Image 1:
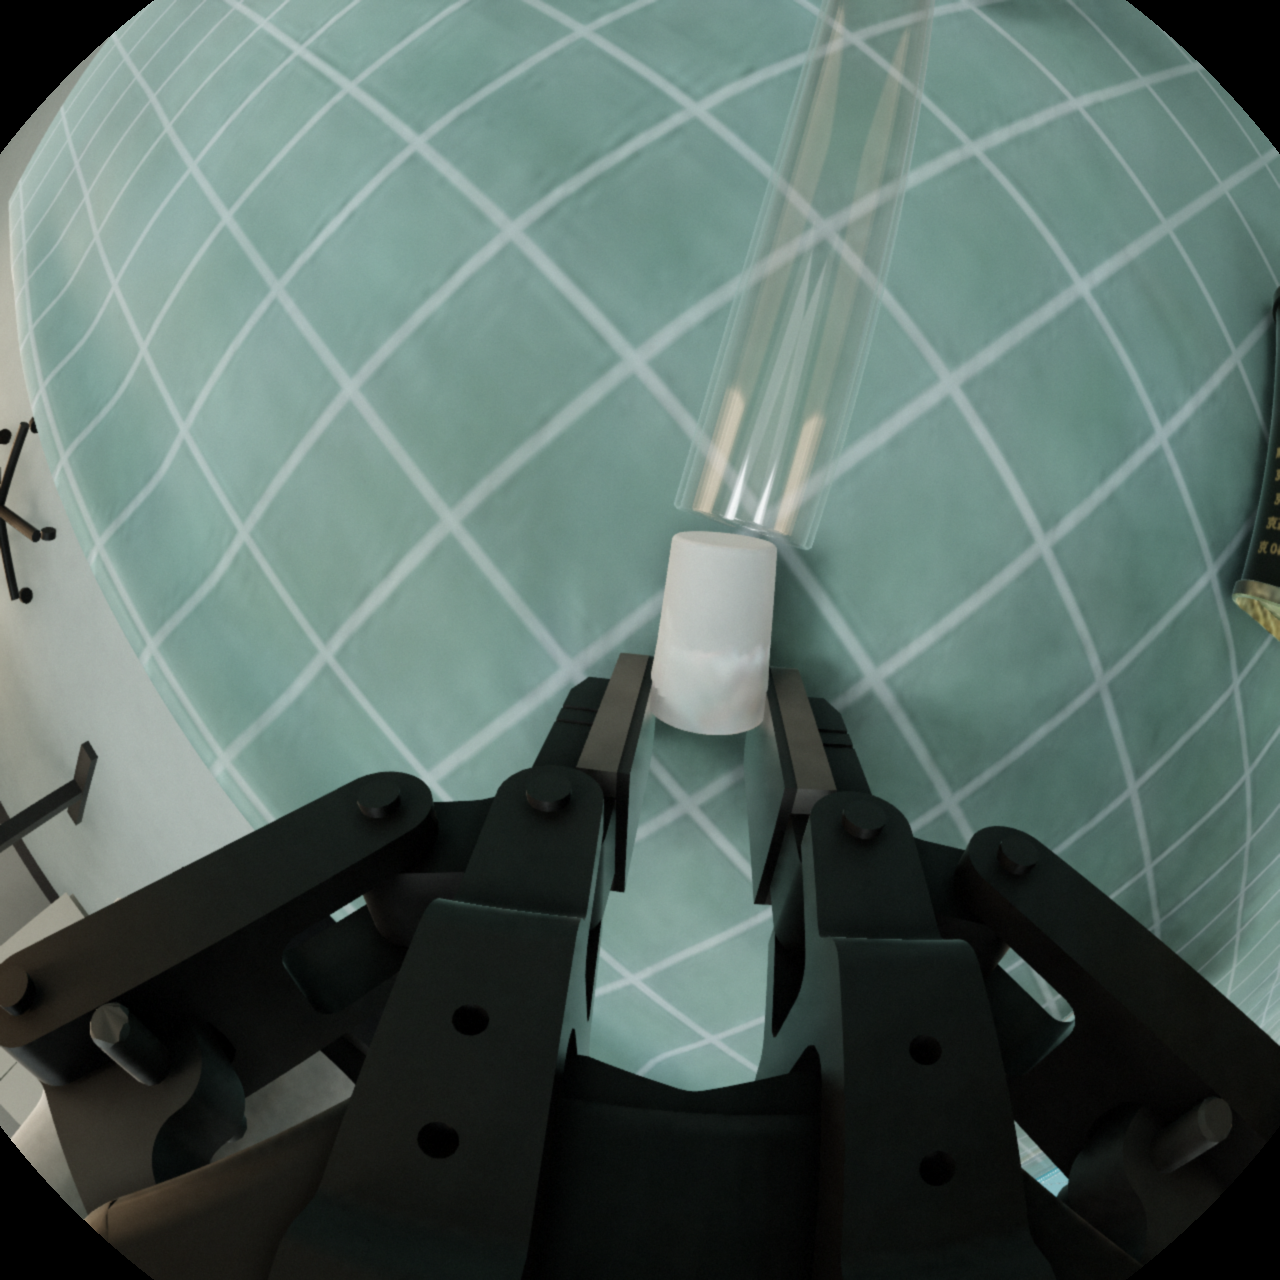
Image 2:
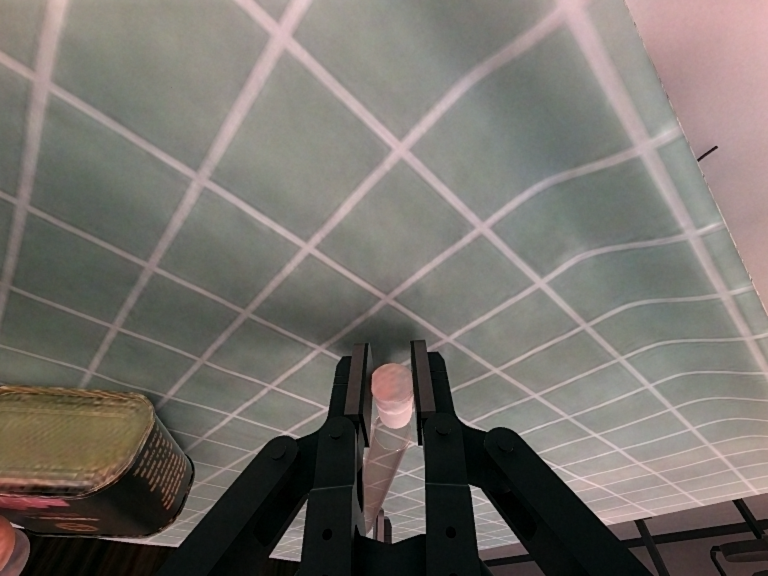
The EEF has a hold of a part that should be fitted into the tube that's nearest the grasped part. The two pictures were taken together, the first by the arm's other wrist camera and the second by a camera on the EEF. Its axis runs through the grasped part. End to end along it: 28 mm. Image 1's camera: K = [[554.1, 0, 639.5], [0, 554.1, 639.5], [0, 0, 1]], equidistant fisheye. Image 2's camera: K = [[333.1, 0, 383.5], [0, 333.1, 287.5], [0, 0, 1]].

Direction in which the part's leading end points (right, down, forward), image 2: [0.08, 0.76, 0.65]
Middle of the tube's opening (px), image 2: (392, 429)
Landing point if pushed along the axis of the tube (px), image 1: (730, 520)
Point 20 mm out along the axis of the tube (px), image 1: (699, 659)
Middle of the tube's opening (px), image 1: (742, 526)
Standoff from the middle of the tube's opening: 2.8 mm
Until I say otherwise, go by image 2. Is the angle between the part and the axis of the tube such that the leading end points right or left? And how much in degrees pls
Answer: Right, 12°
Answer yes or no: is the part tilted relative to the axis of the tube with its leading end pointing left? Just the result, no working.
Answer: No
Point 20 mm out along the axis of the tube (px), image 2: (398, 410)
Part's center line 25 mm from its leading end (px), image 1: (708, 691)
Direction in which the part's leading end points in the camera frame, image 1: [0.07, -0.94, -0.32]
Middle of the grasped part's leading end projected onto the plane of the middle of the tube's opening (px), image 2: (394, 416)
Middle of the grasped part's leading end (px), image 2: (395, 413)
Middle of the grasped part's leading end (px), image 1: (725, 538)
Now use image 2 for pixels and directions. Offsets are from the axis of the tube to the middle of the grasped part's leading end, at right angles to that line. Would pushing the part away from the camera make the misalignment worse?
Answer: Yes
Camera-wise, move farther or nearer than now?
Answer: Nearer
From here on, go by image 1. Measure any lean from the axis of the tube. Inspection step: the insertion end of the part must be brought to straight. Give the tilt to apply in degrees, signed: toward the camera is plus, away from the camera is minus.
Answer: -4°
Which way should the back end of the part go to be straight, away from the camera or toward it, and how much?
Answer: Toward the camera, 4 degrees.
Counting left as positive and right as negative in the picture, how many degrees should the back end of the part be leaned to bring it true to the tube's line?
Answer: 11°
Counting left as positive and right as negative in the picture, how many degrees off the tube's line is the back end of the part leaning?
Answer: -11°
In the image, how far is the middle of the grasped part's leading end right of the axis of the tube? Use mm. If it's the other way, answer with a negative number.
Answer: -1.8
